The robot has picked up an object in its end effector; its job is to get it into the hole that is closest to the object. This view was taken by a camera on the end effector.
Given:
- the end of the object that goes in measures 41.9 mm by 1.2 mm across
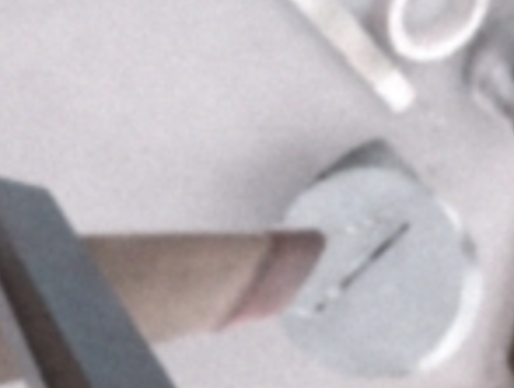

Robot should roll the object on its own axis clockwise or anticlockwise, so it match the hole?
clockwise

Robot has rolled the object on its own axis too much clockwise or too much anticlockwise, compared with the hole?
anticlockwise

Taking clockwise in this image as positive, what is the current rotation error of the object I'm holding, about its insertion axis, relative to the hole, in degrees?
-8.4°

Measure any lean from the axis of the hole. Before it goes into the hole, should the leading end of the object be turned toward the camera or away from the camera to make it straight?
away

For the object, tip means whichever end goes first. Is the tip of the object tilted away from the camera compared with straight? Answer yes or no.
no

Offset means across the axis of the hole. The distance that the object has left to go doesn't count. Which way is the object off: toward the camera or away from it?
Toward the camera, 3 mm.

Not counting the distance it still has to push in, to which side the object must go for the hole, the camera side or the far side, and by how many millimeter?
To the far side, 3 mm.

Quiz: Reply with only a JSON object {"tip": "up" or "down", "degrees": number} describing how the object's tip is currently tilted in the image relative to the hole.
{"tip": "up", "degrees": 8.5}

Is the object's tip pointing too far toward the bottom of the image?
No
